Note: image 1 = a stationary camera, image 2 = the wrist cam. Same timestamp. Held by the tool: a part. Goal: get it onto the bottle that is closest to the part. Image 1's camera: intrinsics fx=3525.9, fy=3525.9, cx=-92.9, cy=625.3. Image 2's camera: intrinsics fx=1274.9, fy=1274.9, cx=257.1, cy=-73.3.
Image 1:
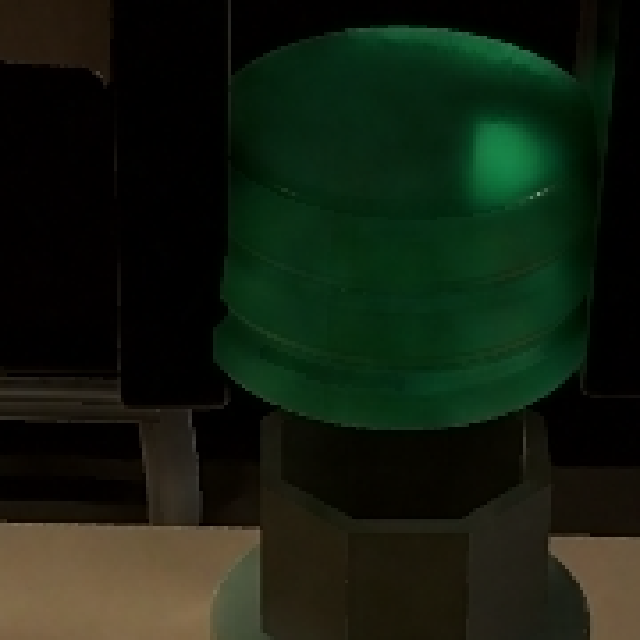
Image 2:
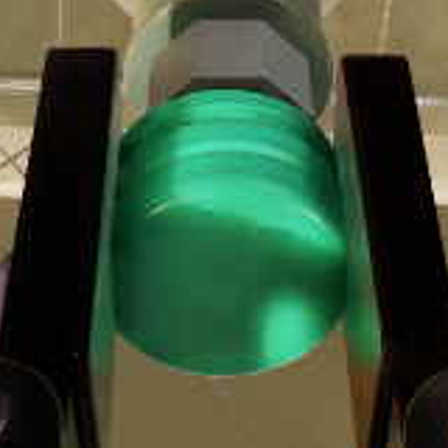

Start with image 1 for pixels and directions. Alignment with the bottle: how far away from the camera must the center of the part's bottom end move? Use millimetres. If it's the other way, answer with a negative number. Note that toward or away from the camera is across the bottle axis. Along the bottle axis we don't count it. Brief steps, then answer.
Image 1: leading end at x=394, y=324, bottle at x=403, y=451
Image 2: leading end at x=223, y=185, bottle at x=229, y=147
Let g be the gap along the axis, d the offset away from image 1's camera, and s the offset to the right in image 1
s ≈ -0.8 mm
In image 1 it looks 8.2 mm out along the axis: 0.83 g + 0.56 d = 8.2
In image 2 it looks 4.0 mm out along the axis: 0.6 g - 0.8 d + 0.04 s = 4.0
Solving: g = 8.8 mm, d = 1.6 mm
=> -1.6
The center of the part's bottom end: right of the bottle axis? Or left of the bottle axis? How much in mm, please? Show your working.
Leading end at x=394, y=324, bottle at x=403, y=451
Gap along the axis ≈ 8.8 mm
Pushed straight on, it lands at x=391, y=437
Its miss has a component of 12.2 px left
Scale that way ≈ 15.26 px/mm
Offset = 12.2 / 15.26 = 0.8 mm
=> 0.8 mm left
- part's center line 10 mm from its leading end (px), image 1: x=400, y=190
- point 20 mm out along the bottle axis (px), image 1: x=410, y=185
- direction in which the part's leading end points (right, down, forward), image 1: [0.04, 0.80, 0.60]
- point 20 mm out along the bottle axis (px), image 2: x=230, y=270
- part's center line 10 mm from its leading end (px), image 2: x=225, y=250
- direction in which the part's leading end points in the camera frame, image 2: [-0.05, -0.47, 0.88]
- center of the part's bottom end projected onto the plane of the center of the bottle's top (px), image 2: x=223, y=135
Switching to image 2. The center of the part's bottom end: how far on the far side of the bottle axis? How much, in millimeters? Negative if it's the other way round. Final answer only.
-1.6
